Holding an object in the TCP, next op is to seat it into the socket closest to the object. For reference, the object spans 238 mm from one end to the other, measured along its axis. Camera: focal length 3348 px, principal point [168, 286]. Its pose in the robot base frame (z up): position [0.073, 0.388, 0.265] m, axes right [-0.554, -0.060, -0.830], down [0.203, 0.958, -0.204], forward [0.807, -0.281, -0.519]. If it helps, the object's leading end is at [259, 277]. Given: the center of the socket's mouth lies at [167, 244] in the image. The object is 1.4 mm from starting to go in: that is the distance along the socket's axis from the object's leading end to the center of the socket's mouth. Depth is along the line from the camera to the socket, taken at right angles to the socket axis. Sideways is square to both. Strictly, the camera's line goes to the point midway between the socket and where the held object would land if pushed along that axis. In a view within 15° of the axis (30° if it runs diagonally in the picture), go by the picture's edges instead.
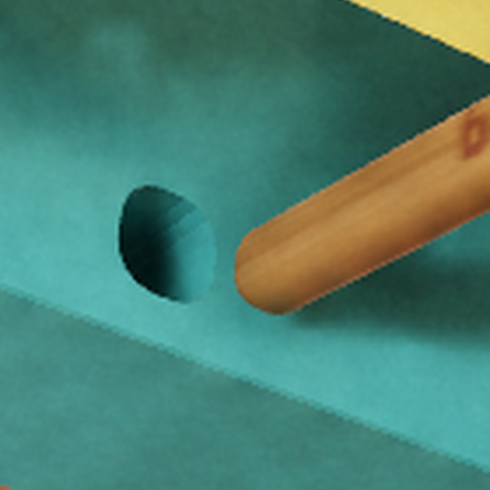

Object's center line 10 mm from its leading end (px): [335, 236]
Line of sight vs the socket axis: 42°
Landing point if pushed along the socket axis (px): [250, 283]
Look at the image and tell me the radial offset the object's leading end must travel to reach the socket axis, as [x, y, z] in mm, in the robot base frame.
[0.3, -1.7, 8.3]
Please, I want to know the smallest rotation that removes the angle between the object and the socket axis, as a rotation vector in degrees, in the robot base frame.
[-1, 3, 2]
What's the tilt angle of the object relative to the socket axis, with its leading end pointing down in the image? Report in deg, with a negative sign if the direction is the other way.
-3
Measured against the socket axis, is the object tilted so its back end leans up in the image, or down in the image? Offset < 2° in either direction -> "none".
Down
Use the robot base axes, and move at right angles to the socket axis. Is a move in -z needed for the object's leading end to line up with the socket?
No
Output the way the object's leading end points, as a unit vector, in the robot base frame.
[0.99, 0.15, 0.06]
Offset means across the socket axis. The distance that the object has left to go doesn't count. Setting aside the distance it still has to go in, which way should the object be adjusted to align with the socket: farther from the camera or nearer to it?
Nearer
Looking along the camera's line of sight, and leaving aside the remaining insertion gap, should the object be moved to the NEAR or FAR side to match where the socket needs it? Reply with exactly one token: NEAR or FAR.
NEAR
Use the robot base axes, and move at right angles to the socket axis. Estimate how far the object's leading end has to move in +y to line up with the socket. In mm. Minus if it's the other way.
-1.7
